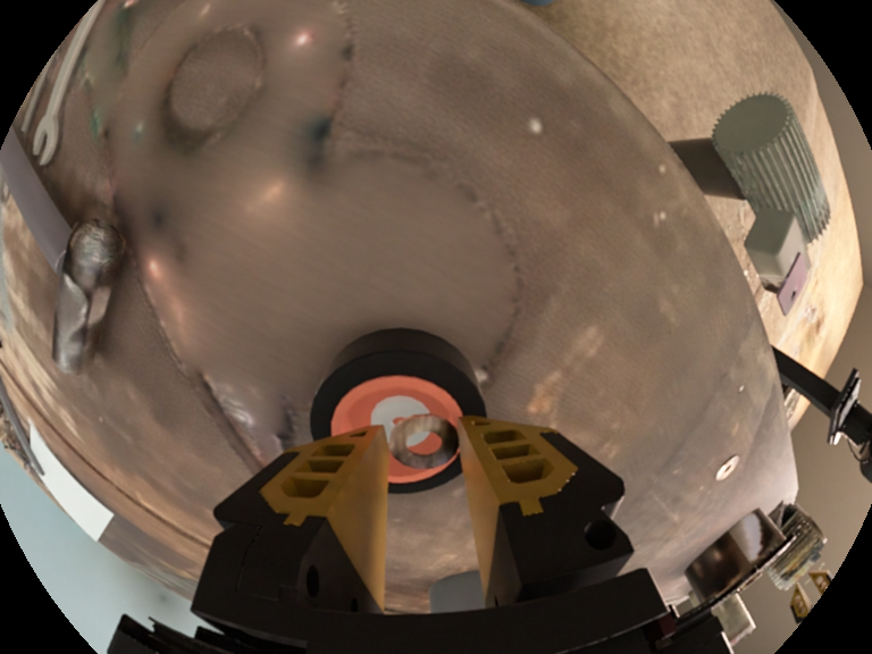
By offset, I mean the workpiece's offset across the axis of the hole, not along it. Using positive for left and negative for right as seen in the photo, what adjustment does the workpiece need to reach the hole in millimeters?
+9.6 mm

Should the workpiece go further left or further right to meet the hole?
left

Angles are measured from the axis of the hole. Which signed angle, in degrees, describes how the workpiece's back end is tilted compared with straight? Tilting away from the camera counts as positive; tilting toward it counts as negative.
-2°

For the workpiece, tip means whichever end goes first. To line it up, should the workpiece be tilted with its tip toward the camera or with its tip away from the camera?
Tilt it 2° with its tip toward the camera.

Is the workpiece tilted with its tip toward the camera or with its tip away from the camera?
It's tilted 2° with its tip away from the camera.
